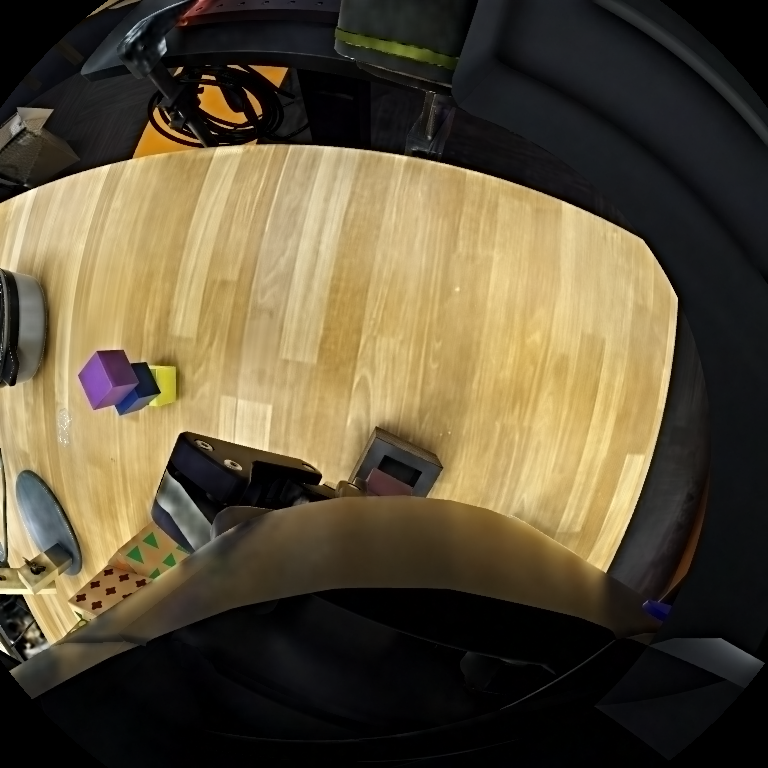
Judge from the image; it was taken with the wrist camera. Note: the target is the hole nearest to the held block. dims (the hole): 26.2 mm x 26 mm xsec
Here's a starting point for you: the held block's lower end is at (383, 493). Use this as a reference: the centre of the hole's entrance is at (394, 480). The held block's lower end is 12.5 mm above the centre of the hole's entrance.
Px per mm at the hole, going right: 1.6

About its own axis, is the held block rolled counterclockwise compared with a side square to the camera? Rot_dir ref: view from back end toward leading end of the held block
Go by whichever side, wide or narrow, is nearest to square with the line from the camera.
No

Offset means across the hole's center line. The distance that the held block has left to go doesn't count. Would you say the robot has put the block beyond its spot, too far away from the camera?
Yes

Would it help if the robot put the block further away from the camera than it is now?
No
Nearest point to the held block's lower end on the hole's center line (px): (395, 489)
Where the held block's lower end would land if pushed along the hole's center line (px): (382, 484)
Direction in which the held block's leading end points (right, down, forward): [0.14, -0.19, 0.97]

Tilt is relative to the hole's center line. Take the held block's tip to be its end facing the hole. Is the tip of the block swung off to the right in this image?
Yes.

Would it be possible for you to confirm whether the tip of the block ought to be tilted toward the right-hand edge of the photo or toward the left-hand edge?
It ought to be tilted toward the left-hand edge.
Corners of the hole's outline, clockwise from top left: (384, 454), (422, 471), (402, 505), (365, 489)

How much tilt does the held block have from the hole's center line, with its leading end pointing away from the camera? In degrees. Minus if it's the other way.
-4
